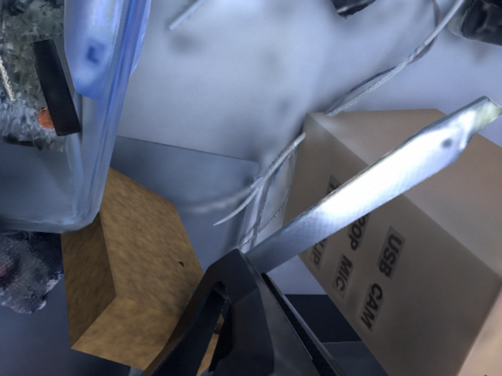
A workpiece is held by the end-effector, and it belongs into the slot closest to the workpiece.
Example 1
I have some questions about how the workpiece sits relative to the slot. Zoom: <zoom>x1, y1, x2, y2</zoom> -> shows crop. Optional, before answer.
<zoom>150, 210, 280, 340</zoom>
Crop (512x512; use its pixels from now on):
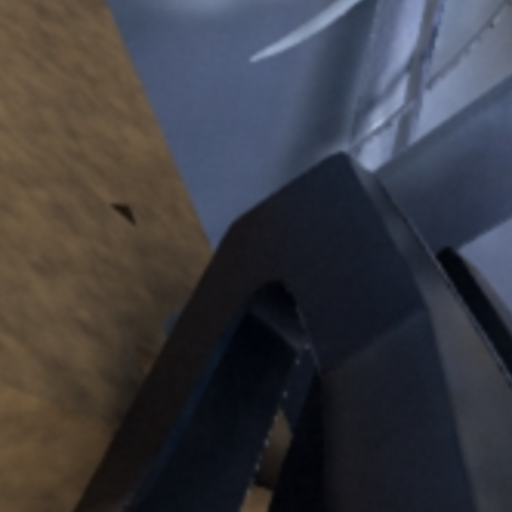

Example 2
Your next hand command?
Tilt the workpiece's rear end 13° left and 8° farther from the camera, pivoting on its leading end. Turn it 13° counterclockwise, as seen from its rear end. Shift the workpiece 1 mm right and 2 mm closer to the camera. Then push it straight in.

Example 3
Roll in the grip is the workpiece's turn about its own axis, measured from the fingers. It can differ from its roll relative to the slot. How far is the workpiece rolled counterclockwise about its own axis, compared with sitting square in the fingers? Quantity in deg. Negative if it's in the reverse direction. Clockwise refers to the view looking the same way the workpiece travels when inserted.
0

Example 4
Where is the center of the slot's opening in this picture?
(190, 381)

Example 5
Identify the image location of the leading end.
(194, 353)

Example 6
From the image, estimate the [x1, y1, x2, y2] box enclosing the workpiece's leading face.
[158, 317, 228, 389]

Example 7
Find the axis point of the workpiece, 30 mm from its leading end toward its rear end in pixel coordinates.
(450, 191)

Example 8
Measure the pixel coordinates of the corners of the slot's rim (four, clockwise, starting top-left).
(133, 342), (233, 386), (246, 419), (145, 376)

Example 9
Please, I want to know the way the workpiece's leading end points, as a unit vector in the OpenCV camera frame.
[-0.78, 0.54, 0.32]

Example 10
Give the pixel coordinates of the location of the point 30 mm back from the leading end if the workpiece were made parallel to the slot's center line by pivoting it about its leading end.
(409, 121)

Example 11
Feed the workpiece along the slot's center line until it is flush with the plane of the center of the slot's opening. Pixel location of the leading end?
(186, 362)

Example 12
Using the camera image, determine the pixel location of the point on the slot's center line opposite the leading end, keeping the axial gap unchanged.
(198, 372)
